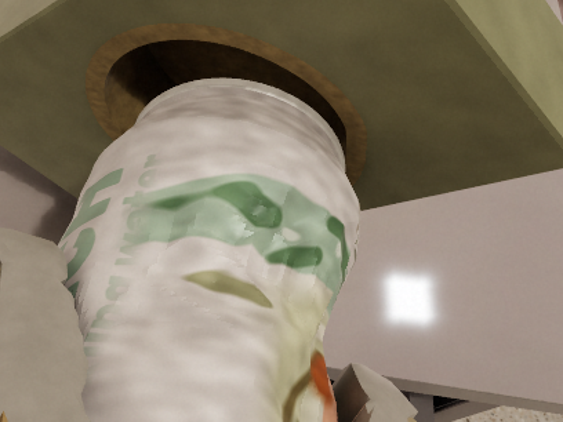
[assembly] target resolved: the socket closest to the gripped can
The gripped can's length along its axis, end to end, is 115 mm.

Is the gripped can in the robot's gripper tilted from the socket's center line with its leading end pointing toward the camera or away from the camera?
away
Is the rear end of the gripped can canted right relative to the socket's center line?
yes
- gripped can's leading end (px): (237, 161)
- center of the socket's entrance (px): (224, 130)
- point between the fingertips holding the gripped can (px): (197, 321)
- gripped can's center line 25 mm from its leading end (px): (219, 239)
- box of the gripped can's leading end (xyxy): [131, 76, 345, 233]
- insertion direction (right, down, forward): [0.25, -0.75, 0.62]
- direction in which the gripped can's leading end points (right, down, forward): [0.11, -0.63, 0.77]
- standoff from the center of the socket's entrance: 8.0 mm
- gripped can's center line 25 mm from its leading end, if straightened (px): (206, 248)
